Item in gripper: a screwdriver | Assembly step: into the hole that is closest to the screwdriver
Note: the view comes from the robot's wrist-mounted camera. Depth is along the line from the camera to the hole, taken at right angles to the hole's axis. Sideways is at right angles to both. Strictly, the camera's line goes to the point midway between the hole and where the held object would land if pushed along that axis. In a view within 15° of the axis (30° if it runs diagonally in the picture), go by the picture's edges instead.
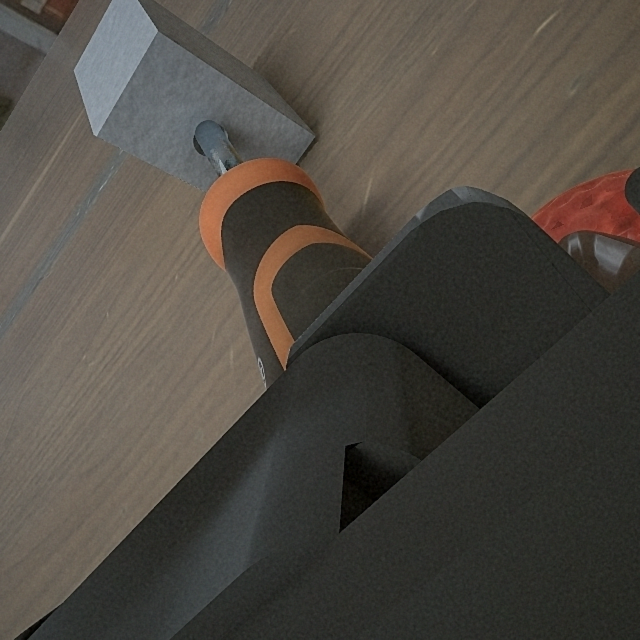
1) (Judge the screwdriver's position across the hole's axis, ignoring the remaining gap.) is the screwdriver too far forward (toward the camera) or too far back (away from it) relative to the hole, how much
too far forward, 3.5 mm
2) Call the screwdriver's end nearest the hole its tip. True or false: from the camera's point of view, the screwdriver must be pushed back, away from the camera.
True
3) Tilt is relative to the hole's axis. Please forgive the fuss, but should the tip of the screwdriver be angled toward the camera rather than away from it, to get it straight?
No
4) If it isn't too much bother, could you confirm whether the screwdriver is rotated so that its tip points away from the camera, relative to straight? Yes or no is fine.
No
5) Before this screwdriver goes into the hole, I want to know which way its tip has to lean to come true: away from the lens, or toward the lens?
Away from the lens
